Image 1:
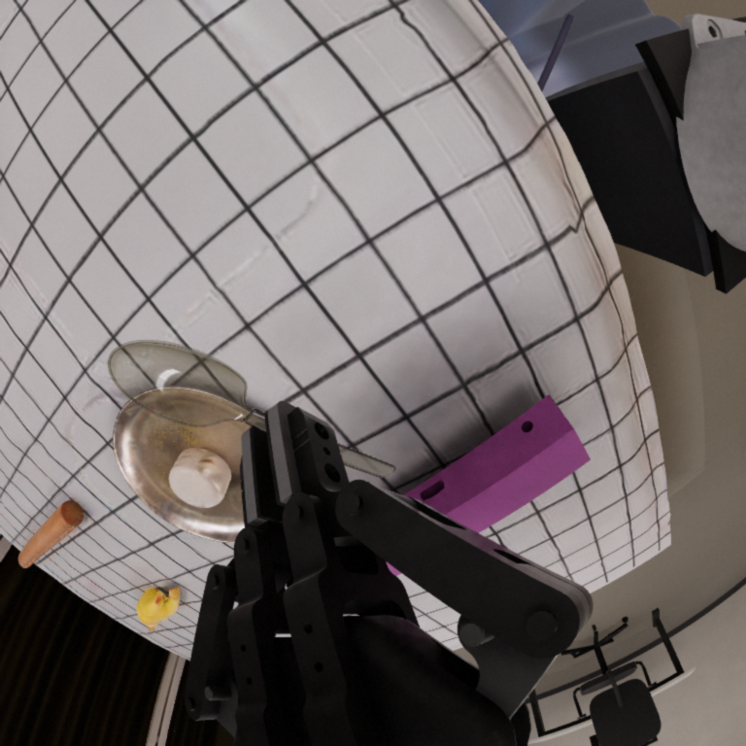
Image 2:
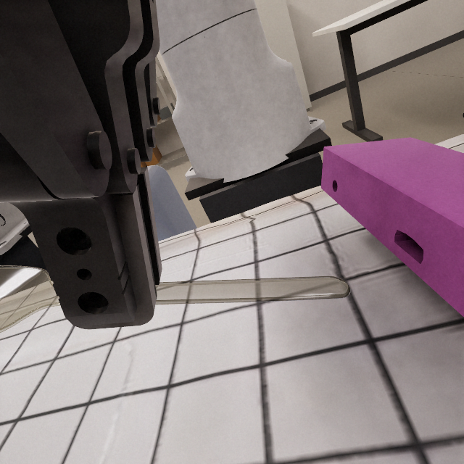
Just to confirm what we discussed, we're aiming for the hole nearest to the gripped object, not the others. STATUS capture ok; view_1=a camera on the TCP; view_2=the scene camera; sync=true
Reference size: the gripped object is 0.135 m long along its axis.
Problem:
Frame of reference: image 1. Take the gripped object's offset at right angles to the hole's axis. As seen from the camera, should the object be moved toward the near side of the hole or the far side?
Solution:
near
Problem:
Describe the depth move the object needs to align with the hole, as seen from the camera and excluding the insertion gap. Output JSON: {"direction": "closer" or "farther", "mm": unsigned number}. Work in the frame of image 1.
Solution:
{"direction": "closer", "mm": 10.3}
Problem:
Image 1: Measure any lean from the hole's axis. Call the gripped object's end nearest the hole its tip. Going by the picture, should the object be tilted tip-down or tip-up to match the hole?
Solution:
tip-down
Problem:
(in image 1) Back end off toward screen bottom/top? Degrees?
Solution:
Toward screen bottom, 3°
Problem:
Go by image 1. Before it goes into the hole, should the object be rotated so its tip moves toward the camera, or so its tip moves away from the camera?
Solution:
It should be rotated so its tip moves toward the camera.
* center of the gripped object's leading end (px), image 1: (391, 473)
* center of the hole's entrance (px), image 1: (432, 491)
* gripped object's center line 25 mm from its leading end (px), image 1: (359, 461)
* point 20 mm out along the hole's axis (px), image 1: (410, 480)
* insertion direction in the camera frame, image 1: [0.63, 0.48, 0.61]
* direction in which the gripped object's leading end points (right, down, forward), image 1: [0.60, 0.41, 0.69]
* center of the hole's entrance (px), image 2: (408, 244)
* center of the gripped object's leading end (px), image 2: (348, 285)
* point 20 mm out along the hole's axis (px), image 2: (350, 252)
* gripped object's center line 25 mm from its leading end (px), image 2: (271, 289)
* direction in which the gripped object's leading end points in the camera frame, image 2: [0.99, -0.03, 0.11]
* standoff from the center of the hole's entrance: 22.9 mm
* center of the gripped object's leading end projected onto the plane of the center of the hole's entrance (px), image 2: (417, 276)
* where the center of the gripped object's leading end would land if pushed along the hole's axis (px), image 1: (417, 485)
